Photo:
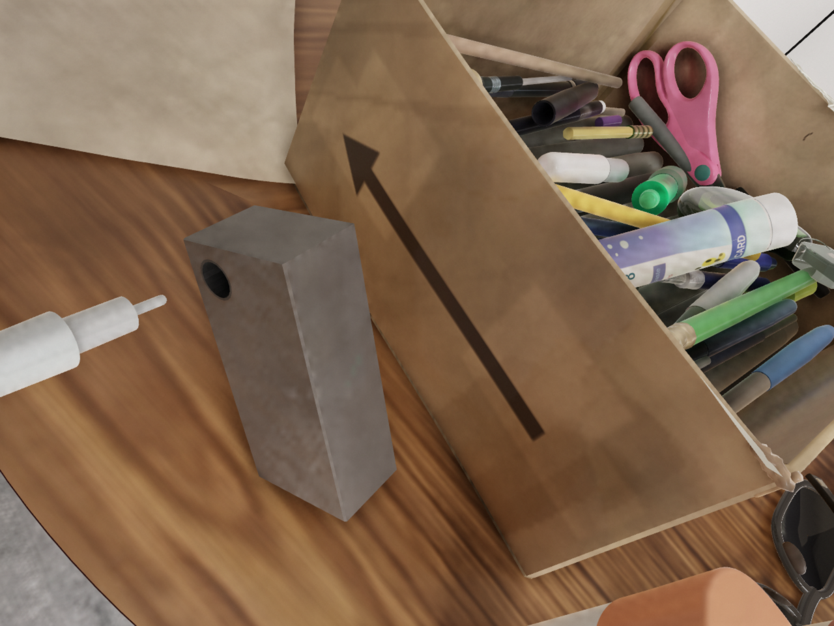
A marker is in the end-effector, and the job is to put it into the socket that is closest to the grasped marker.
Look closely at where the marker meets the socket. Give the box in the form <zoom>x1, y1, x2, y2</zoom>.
<zoom>40, 190, 260, 410</zoom>
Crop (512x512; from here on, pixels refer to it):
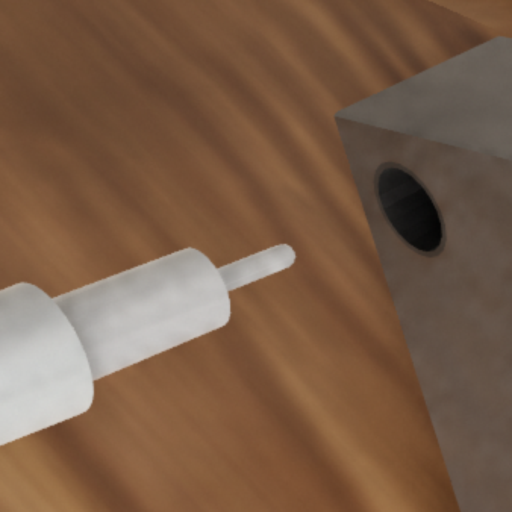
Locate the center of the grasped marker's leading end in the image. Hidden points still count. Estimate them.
(292, 252)
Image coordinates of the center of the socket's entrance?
(409, 210)
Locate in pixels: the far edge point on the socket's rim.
(389, 220)
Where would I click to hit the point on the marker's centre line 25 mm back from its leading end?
(54, 346)
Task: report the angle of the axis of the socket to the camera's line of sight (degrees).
61 degrees
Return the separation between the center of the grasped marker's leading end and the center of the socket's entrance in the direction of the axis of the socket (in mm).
12.2 mm
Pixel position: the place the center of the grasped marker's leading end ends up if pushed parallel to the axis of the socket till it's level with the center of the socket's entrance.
(387, 201)
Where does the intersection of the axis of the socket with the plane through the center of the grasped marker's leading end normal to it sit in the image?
(314, 261)
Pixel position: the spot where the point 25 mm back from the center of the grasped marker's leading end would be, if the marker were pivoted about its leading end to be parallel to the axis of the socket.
(62, 374)
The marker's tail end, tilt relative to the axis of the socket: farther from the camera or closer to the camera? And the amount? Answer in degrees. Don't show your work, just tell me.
closer, 4 degrees
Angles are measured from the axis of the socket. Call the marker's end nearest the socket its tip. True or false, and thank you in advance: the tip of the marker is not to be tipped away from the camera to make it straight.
True
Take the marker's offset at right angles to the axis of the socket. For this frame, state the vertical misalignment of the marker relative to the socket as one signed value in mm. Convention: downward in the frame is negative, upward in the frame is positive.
+1.9 mm
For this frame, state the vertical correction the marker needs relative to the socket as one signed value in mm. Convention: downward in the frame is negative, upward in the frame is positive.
-1.9 mm
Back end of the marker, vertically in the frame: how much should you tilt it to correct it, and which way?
6°, down
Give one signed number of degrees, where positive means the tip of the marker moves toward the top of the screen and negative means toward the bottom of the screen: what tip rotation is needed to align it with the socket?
6
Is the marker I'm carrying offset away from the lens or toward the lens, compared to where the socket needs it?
It's offset away from the lens.
